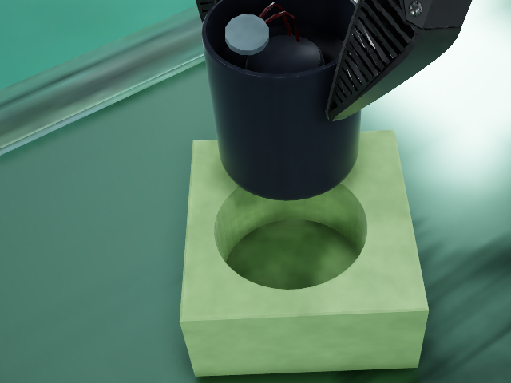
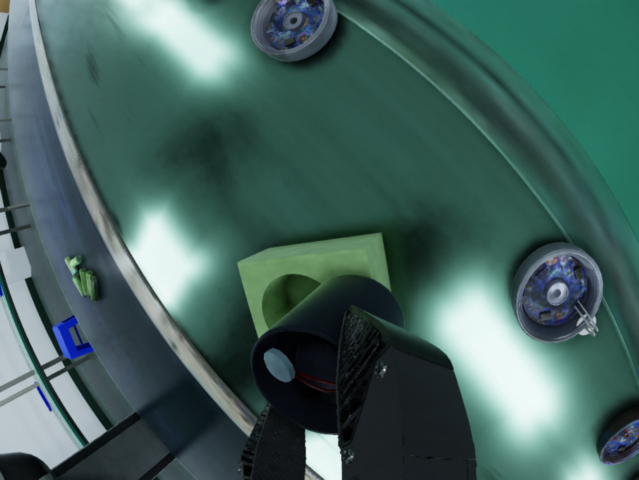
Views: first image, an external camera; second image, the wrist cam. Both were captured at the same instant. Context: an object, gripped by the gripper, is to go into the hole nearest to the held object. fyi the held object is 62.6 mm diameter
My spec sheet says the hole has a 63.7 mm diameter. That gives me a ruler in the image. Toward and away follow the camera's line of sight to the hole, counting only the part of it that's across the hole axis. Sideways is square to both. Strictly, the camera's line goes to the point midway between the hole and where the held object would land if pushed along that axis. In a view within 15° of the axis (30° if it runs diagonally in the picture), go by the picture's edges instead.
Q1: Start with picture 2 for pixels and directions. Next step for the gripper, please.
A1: Move the object 0.0288 m to the left and 0.0298 m further from the camera. Then guide it straight in.
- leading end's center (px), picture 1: (288, 150)
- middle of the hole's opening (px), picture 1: (290, 225)
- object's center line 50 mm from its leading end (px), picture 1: (284, 62)
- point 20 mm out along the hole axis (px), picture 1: (288, 193)
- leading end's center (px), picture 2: (356, 319)
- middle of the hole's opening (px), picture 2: (300, 317)
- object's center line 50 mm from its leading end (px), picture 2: (325, 364)
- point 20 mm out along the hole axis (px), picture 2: (286, 330)
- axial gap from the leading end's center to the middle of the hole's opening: 0.0028 m
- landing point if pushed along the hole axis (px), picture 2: (357, 317)
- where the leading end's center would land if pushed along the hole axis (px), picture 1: (289, 154)
